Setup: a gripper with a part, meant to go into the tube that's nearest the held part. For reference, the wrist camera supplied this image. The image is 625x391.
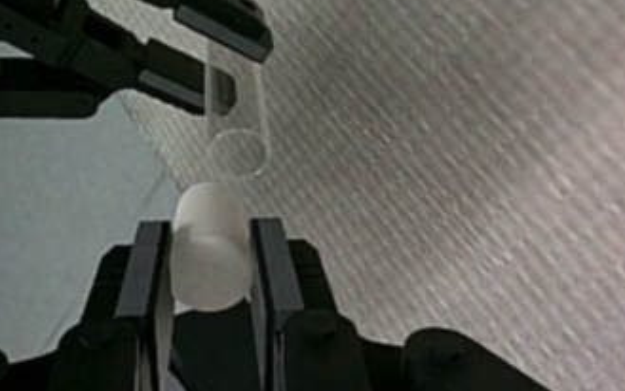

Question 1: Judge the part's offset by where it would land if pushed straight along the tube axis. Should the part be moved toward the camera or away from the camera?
away from the camera

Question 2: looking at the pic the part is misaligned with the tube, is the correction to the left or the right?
to the right

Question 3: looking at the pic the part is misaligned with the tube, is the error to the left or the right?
to the left

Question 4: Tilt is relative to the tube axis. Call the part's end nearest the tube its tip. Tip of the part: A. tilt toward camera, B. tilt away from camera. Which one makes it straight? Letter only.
A

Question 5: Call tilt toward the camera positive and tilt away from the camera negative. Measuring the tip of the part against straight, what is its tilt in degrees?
-14°

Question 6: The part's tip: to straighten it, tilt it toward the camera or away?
Toward, by 14°.
